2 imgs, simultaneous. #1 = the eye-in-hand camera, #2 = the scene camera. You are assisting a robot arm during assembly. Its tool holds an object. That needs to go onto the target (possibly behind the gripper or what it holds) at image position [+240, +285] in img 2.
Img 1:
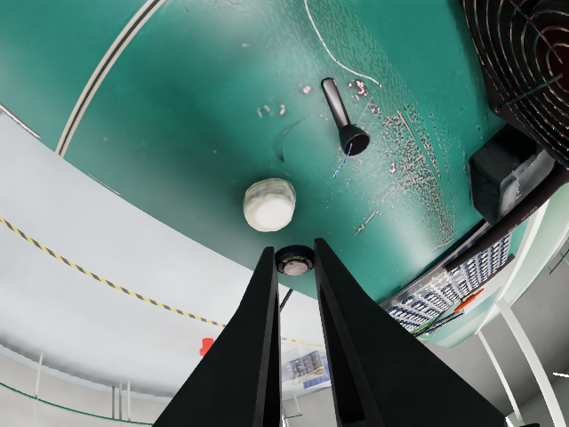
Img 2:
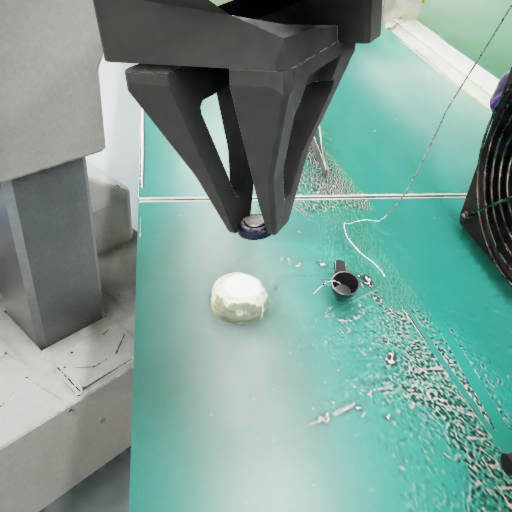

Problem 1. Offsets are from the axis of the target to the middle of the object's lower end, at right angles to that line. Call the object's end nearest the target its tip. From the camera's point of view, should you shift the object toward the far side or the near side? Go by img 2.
The near side
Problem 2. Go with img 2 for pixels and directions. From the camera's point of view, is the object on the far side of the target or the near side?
The far side
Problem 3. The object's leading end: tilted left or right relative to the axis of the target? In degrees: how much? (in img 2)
9° right
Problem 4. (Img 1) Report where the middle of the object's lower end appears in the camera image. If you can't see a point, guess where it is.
(294, 258)
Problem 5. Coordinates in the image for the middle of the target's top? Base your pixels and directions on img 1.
(272, 216)
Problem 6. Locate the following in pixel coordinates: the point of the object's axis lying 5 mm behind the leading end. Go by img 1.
(295, 269)
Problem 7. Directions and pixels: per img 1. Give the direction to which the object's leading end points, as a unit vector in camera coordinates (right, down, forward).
[-0.06, -0.70, 0.72]
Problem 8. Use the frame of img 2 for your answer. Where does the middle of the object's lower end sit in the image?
(256, 229)
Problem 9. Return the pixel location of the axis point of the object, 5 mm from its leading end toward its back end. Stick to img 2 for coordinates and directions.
(255, 219)
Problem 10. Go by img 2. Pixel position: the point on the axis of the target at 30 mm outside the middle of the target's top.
(244, 231)
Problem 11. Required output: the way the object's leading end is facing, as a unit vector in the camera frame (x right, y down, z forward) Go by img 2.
[0.08, 0.82, 0.56]
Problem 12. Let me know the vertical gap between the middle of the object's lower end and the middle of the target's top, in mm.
29.4
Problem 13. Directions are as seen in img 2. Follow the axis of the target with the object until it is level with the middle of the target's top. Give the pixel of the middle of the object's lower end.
(251, 283)
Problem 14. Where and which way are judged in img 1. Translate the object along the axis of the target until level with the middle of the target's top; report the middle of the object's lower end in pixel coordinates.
(278, 208)
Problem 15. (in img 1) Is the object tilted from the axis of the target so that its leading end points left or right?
Right
